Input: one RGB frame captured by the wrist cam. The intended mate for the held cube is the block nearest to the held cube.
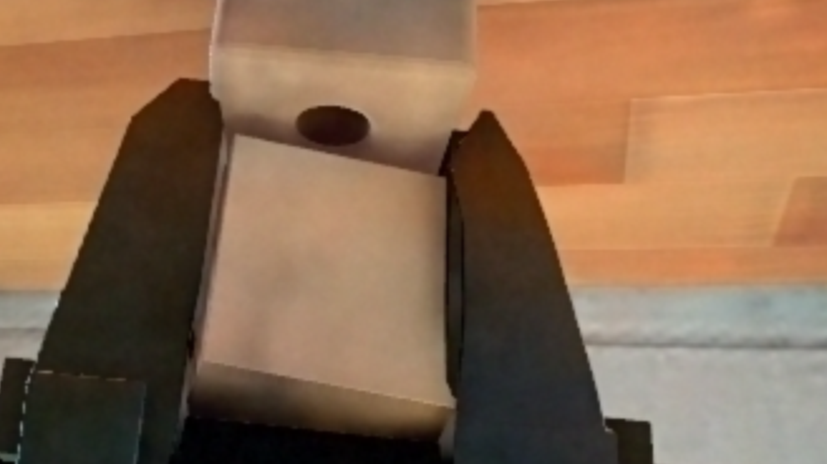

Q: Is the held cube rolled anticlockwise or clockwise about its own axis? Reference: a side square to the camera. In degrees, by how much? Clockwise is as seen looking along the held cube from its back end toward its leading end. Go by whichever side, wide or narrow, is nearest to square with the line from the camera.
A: clockwise, 13 deg
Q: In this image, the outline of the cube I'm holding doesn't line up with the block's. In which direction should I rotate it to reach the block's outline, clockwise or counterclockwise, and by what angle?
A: Counterclockwise, 11°.
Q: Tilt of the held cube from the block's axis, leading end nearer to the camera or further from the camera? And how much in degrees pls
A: further, 4 deg
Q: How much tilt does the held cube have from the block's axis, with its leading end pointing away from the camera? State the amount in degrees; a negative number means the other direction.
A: 4
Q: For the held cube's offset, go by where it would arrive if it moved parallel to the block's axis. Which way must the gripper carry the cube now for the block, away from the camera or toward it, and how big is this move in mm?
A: Toward the camera, 11.8 mm.
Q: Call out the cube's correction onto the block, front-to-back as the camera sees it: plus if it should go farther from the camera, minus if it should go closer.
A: -11.8 mm
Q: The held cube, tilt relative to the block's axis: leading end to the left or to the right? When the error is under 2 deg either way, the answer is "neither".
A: neither
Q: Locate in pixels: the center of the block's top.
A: (333, 132)
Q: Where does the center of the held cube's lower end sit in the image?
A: (325, 219)
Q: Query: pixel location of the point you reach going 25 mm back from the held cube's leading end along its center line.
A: (312, 403)
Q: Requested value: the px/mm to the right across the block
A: 8.2
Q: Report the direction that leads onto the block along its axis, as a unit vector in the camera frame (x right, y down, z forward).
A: [0.12, -0.84, 0.52]
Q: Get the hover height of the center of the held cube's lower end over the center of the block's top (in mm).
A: 5.8 mm
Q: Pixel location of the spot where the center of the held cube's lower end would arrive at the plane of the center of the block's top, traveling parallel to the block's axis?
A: (328, 181)
